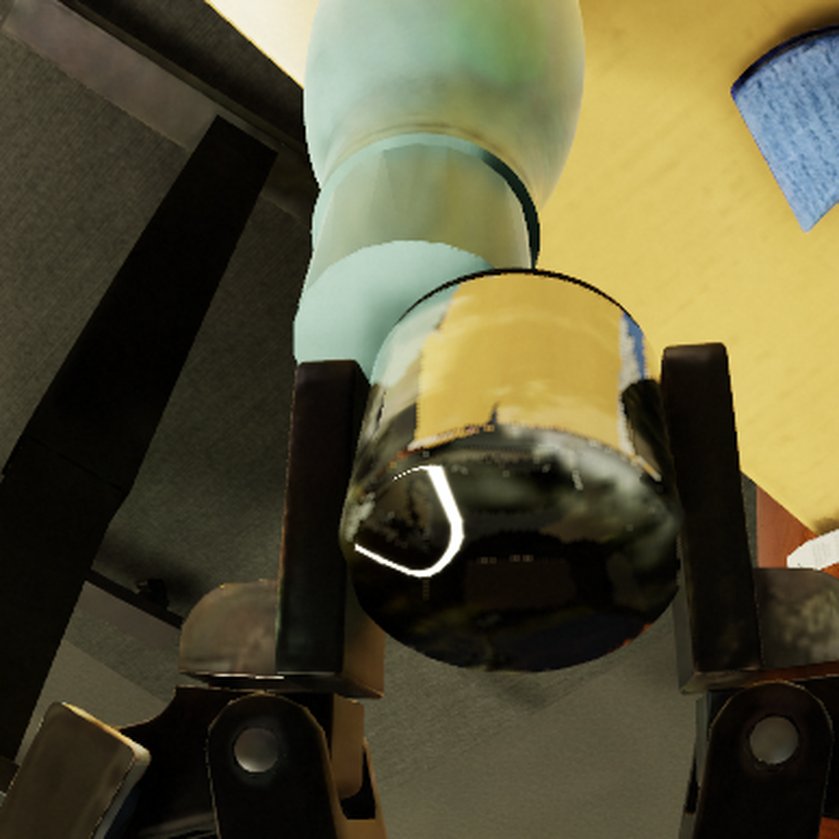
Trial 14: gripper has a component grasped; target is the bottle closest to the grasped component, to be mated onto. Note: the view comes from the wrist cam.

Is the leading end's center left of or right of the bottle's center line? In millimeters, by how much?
right, 13.3 mm
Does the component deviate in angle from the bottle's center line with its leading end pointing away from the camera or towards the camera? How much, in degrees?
towards, 1 deg
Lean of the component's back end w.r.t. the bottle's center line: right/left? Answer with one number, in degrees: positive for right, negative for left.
-1
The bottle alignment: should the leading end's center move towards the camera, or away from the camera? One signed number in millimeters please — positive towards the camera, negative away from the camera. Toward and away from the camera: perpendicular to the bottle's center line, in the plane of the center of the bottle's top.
3.6
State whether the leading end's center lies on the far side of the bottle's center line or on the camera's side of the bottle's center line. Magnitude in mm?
far side, 3.6 mm
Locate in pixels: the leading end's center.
(516, 386)
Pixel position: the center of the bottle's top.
(415, 349)
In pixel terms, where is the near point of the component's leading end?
(524, 266)
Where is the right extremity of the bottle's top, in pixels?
(539, 353)
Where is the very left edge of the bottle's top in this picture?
(292, 344)
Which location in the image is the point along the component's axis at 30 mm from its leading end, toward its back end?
(517, 551)
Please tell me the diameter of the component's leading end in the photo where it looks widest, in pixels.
277 px
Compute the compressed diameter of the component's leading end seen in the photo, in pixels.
221 px
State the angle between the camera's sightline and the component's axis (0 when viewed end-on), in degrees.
37 deg
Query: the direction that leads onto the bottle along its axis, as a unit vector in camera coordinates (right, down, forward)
[0.02, -0.40, 0.92]
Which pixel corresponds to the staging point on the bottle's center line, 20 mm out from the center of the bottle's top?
(405, 445)
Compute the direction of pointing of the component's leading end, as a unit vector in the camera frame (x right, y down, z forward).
[0.04, -0.42, 0.91]
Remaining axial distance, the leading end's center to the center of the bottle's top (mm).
2.5 mm
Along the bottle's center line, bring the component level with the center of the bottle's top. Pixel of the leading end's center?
(516, 375)
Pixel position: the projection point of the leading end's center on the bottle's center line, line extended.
(414, 360)
